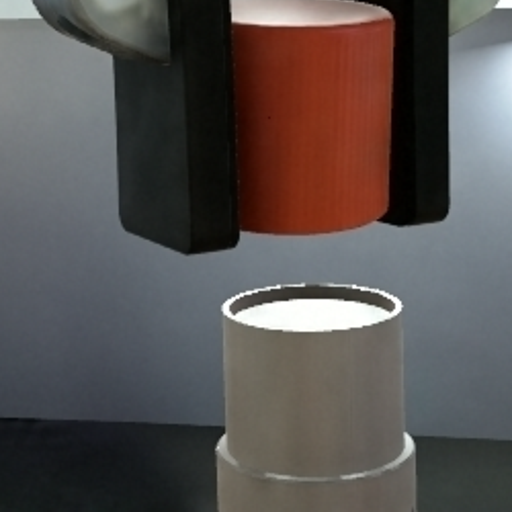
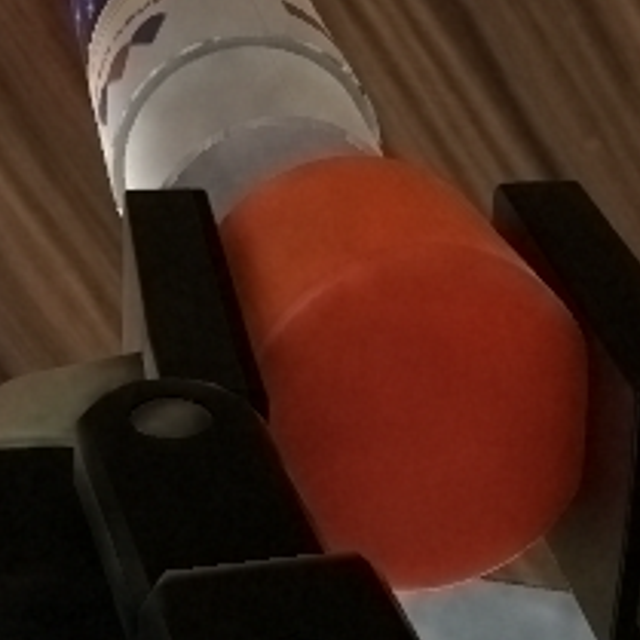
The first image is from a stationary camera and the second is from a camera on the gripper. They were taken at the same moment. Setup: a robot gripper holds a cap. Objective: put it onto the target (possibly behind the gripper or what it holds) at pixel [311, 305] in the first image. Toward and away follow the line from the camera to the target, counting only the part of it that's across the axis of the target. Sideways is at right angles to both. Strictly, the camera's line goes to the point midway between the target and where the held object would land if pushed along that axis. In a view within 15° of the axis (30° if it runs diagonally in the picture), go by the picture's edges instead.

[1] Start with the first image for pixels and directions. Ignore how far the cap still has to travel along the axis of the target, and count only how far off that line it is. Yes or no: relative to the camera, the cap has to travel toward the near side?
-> No
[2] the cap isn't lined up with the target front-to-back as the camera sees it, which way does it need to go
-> back, away from the camera
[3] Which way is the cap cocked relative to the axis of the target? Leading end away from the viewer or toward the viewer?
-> Away
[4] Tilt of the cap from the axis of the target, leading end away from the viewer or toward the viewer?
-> Away
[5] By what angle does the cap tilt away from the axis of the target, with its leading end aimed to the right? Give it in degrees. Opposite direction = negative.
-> -3
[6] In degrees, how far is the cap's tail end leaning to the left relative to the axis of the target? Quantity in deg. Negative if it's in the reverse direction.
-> -3
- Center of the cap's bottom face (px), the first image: (284, 203)
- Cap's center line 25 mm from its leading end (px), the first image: (288, 13)
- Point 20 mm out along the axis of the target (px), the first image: (307, 157)
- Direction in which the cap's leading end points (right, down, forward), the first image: [-0.01, 0.97, 0.25]
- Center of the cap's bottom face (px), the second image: (347, 311)
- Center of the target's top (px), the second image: (277, 240)
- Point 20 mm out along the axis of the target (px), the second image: (317, 340)
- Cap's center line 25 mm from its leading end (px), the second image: (419, 424)
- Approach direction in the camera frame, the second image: [-0.07, -0.36, 0.93]
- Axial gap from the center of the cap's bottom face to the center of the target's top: 14.2 mm
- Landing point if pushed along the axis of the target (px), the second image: (316, 243)
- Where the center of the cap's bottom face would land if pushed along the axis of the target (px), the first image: (287, 309)
